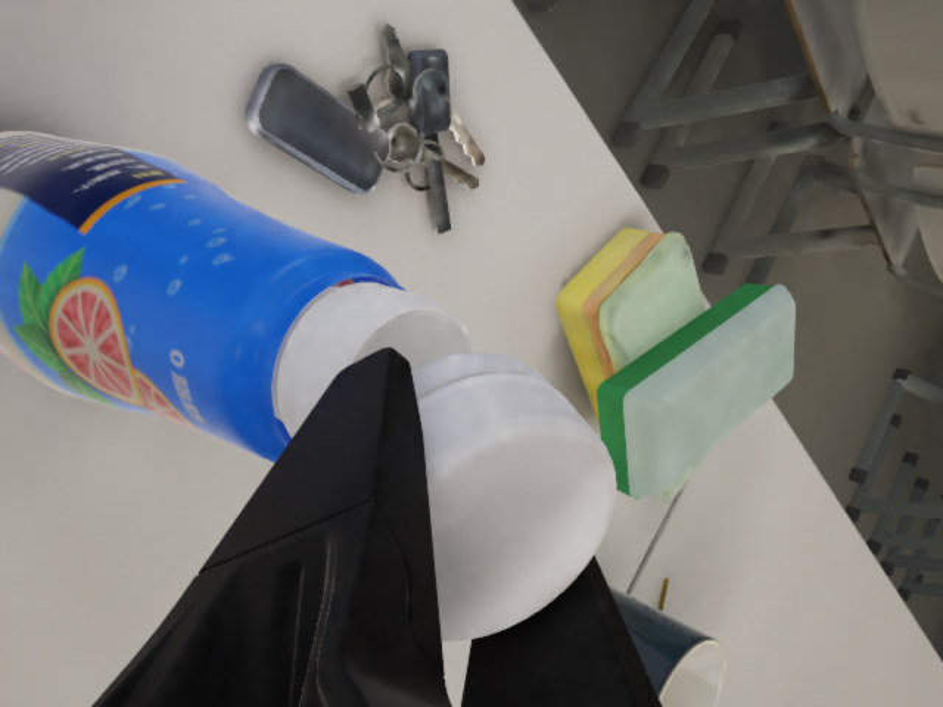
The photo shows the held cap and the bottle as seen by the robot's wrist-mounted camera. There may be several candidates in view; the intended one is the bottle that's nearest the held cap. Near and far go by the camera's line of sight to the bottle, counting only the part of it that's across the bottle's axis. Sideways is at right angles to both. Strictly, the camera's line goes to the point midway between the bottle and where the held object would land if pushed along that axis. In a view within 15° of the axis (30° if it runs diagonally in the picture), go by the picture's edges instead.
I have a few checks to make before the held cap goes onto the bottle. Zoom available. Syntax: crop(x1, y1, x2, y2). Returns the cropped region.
crop(230, 210, 640, 620)
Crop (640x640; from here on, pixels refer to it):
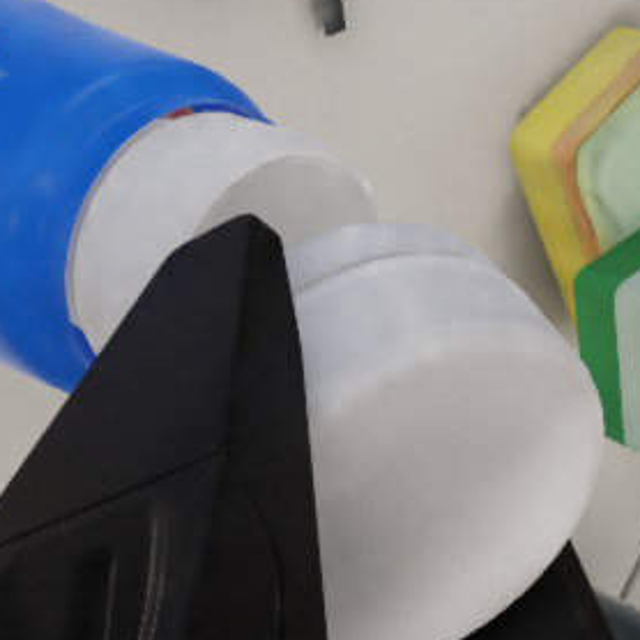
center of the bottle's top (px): (285, 289)
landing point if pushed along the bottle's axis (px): (241, 346)
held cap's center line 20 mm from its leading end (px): (429, 515)
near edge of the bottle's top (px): (182, 241)
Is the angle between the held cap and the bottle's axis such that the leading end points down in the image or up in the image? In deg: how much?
up, 19°
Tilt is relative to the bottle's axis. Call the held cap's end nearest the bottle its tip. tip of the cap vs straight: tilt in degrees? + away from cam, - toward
+7°
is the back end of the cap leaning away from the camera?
no
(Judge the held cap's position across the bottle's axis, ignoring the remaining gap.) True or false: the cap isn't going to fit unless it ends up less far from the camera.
False
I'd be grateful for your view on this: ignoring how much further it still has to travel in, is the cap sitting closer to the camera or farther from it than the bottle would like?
closer
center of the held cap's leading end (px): (337, 391)
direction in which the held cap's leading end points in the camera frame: [-0.44, -0.47, 0.76]
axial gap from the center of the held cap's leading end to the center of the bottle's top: 15.9 mm
